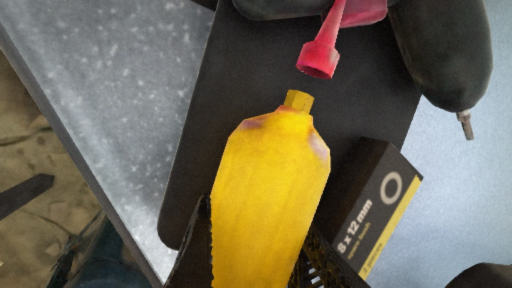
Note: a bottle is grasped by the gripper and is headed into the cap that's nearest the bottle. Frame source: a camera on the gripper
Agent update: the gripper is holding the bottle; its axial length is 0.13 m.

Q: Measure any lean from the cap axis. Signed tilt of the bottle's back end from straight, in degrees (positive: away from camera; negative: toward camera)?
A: -6.8°
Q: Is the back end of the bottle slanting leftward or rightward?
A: It slants rightward.
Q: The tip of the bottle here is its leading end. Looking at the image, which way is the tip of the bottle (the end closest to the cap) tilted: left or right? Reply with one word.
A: left
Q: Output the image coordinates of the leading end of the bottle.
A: (300,95)
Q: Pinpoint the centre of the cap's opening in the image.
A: (313,71)
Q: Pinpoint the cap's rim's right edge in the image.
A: (328,77)
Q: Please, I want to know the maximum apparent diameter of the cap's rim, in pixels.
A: 32 px
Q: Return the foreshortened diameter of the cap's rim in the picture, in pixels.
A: 8 px
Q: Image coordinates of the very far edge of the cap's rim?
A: (311,75)
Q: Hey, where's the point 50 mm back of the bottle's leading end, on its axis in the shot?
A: (270,181)
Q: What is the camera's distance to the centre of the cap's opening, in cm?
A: 12.6 cm
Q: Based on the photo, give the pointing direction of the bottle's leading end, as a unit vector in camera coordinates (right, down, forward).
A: [0.33, -0.94, -0.03]
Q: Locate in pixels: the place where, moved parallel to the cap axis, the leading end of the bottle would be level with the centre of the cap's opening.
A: (310,71)
